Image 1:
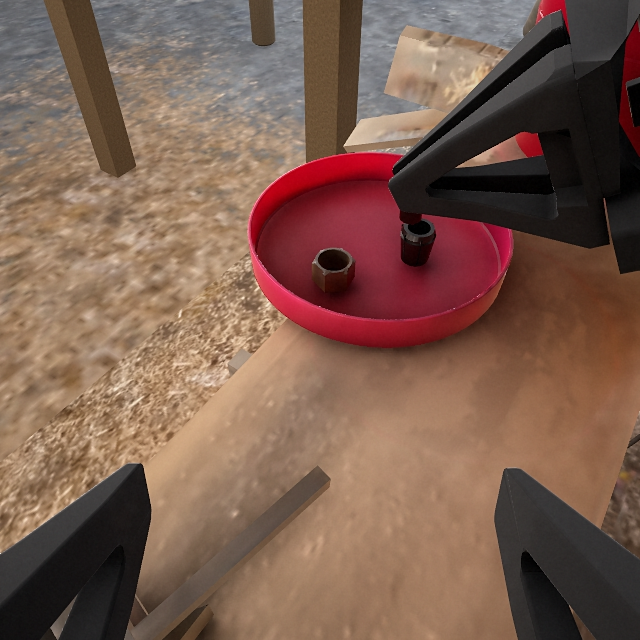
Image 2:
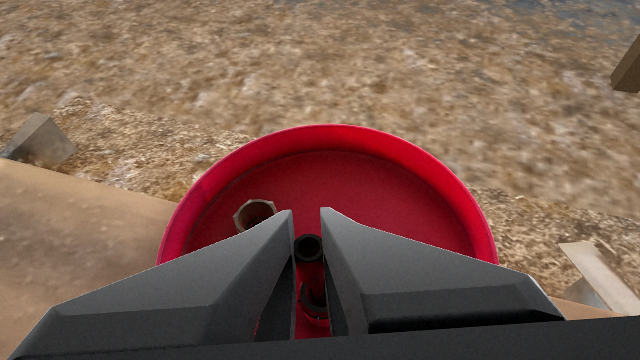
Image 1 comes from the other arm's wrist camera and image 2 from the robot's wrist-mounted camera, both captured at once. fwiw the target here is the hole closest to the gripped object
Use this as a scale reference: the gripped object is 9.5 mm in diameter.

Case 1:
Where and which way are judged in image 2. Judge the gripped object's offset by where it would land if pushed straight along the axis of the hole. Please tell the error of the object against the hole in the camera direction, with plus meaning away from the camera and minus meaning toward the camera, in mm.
+4.5 mm

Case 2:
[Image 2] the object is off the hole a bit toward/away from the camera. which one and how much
away, 4.5 mm

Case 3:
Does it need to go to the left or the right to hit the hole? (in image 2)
right

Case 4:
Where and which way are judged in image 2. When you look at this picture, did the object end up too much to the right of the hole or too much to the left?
left

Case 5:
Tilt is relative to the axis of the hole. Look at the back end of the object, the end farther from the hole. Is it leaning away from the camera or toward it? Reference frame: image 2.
Away

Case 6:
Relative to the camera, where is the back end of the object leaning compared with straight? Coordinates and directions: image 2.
Away from the camera

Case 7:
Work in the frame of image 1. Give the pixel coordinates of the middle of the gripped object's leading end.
(410, 218)

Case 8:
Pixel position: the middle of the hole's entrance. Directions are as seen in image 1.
(419, 227)

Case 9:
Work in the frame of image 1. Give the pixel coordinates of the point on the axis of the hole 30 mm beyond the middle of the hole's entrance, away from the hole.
(429, 168)

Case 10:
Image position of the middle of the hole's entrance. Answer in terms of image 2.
(321, 291)

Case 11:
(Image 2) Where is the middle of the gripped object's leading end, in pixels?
(311, 271)

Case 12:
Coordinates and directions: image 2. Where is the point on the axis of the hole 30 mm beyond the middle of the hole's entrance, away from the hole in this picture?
(317, 249)

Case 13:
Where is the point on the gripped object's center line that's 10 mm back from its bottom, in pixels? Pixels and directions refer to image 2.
(309, 255)

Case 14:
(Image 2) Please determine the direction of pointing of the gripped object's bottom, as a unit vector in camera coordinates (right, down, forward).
[0.04, 0.64, 0.77]

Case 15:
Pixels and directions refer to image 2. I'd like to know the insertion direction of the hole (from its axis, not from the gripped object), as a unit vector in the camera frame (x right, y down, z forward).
[0.04, 0.59, 0.81]

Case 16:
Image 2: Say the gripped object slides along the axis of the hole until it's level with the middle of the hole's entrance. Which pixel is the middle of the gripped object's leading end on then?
(312, 278)

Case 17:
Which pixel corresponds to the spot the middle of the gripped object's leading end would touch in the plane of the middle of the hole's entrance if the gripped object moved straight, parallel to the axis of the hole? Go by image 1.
(408, 229)

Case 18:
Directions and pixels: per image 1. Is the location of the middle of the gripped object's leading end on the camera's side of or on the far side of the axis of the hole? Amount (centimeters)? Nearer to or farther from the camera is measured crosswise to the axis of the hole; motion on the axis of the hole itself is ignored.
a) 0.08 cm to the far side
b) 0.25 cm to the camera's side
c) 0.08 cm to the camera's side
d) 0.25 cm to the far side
b

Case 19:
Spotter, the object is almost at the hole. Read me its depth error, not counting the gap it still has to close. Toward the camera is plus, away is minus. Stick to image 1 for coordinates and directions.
+2.5 mm
